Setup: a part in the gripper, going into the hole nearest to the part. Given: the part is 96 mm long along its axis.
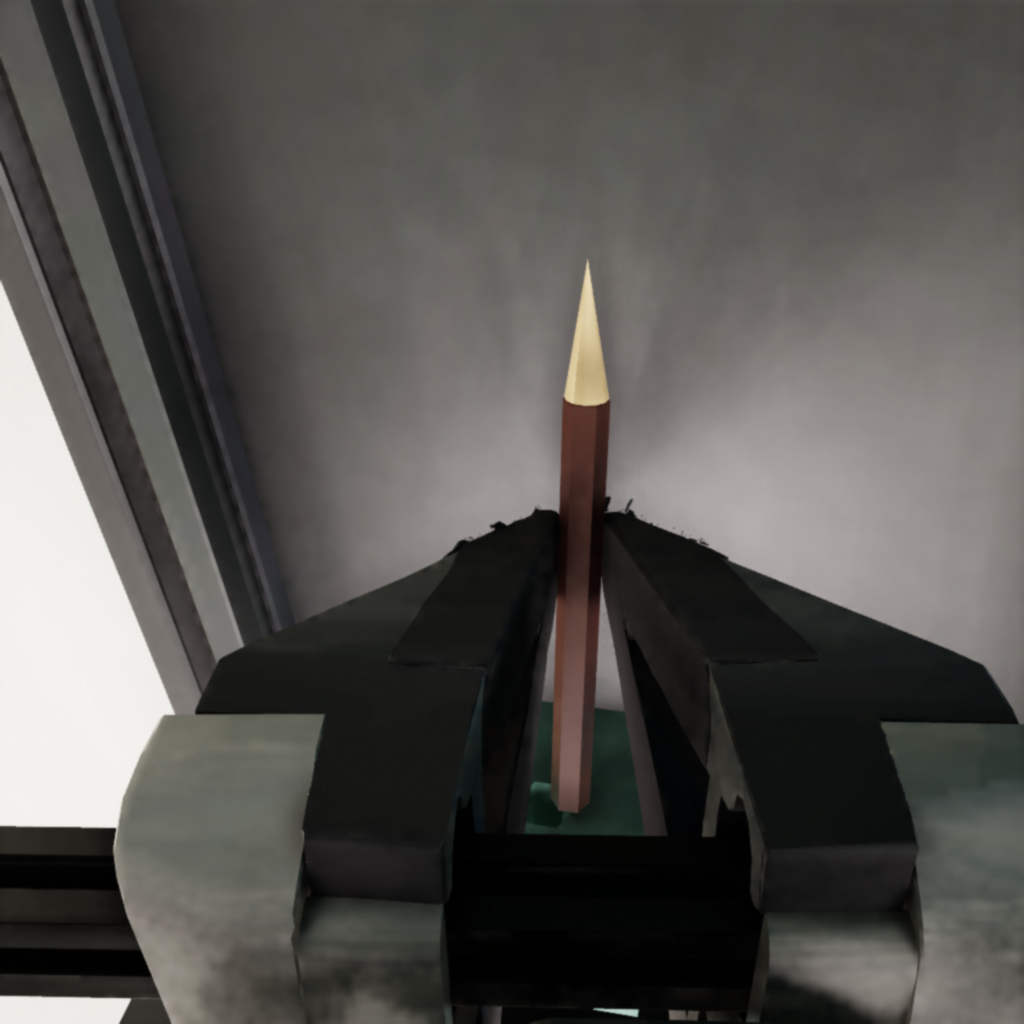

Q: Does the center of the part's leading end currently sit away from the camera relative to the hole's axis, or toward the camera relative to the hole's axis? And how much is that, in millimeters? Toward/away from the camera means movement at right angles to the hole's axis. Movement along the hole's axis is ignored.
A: Toward, 0.1 mm
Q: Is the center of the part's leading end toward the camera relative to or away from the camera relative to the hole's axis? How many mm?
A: Toward, 0.1 mm
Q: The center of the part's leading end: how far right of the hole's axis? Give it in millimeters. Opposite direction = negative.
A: 4.3
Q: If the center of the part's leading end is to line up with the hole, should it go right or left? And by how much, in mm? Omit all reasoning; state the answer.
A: Left, 4.3 mm
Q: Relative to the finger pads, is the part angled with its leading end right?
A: No
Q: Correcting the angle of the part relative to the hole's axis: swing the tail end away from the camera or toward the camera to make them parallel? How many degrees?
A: Toward, 8.3°
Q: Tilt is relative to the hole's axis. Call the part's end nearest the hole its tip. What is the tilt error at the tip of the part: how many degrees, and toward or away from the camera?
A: 8.3° toward the camera
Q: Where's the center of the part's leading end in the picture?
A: (570, 801)
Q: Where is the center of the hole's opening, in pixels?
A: (545, 804)
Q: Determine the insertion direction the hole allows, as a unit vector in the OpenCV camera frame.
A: [0.00, 0.82, 0.57]
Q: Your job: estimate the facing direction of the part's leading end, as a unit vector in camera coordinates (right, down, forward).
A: [-0.01, 0.89, 0.45]
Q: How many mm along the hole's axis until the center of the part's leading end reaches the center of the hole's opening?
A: 1.4 mm
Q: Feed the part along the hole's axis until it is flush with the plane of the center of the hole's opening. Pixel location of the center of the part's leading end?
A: (569, 806)
